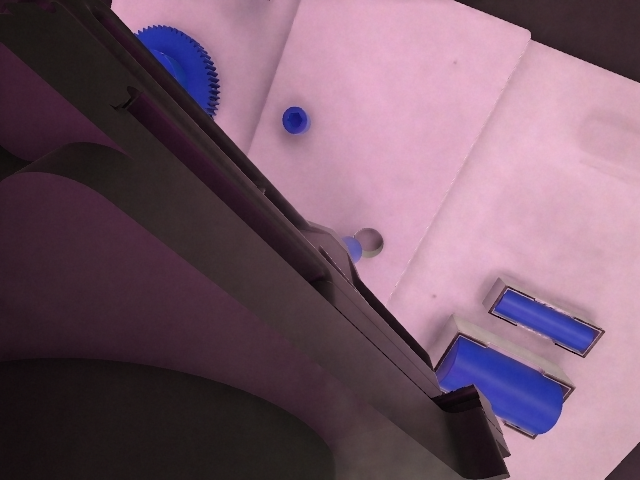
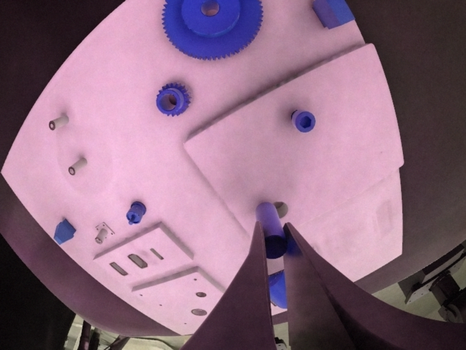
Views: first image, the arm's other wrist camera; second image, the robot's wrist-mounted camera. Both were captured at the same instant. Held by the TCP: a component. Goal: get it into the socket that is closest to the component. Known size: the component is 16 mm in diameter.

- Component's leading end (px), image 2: (265, 211)
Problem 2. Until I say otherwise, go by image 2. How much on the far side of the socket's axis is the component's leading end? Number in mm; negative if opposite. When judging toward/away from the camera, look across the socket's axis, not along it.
-6.1
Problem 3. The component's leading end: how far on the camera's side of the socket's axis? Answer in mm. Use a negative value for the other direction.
6.1
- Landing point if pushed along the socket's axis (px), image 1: (349, 248)
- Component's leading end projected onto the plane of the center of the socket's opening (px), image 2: (264, 207)
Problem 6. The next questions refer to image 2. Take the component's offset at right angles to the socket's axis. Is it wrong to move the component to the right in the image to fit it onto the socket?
No
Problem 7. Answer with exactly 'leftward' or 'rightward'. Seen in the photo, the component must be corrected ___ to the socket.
rightward
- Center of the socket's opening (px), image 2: (277, 210)
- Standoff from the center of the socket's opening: 4.9 mm
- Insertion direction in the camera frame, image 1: [0.19, -0.23, 0.96]
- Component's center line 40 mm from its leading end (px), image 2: (272, 239)
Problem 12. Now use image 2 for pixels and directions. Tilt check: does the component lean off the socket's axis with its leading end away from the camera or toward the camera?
Away
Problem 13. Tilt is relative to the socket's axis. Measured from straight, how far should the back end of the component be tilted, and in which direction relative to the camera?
13°, away from the camera
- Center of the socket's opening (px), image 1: (367, 243)
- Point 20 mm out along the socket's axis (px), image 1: (365, 252)
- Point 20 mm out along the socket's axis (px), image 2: (282, 227)
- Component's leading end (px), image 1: (348, 250)
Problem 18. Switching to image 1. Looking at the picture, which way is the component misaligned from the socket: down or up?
Down
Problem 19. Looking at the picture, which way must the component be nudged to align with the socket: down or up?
Up
